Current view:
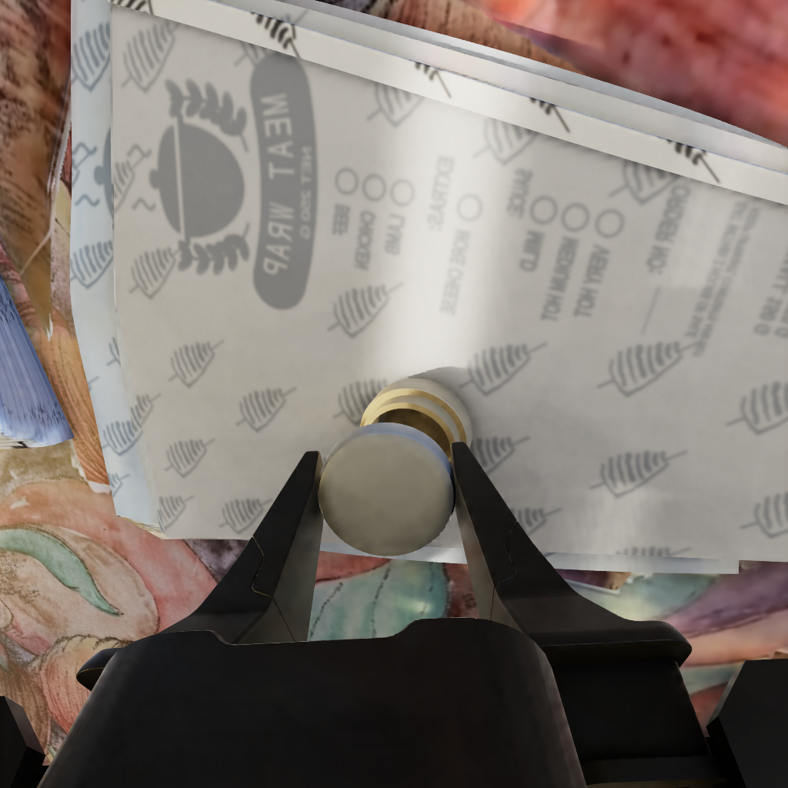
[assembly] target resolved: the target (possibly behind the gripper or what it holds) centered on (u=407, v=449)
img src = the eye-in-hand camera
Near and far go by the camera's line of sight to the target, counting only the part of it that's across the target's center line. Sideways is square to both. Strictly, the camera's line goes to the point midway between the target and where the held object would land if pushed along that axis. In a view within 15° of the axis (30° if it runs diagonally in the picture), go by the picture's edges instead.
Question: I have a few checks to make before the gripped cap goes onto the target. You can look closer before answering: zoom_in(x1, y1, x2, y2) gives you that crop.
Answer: zoom_in(260, 340, 490, 570)
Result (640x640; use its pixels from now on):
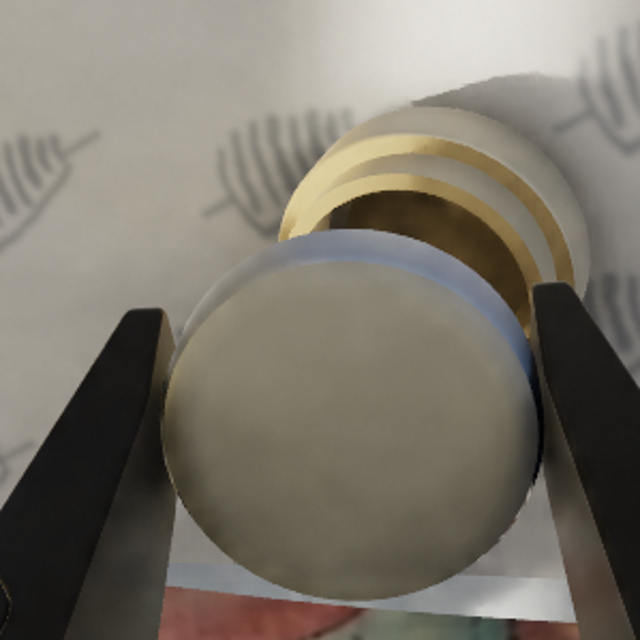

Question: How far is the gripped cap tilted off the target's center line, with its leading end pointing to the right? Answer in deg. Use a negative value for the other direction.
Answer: -10

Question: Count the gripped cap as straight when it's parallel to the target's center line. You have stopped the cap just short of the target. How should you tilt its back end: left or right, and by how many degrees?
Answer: Left, 10°

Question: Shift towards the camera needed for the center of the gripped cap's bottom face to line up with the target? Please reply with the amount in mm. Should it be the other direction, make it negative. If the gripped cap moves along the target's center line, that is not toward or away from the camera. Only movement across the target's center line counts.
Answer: -1

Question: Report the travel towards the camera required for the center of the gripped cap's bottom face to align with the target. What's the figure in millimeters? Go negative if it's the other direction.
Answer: -1

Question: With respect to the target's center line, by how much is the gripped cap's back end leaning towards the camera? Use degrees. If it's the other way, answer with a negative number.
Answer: 10

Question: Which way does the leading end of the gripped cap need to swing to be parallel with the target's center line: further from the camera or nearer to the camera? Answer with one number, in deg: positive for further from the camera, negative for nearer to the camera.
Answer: -10
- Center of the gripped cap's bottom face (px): (354, 401)
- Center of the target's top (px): (409, 303)
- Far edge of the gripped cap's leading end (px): (277, 547)
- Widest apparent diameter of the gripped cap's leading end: 370 px
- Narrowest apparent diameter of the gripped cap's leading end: 335 px
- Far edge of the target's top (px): (351, 405)
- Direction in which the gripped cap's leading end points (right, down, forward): [0.05, -0.29, 0.96]
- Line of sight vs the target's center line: 30 deg
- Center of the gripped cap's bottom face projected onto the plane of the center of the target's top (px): (411, 300)
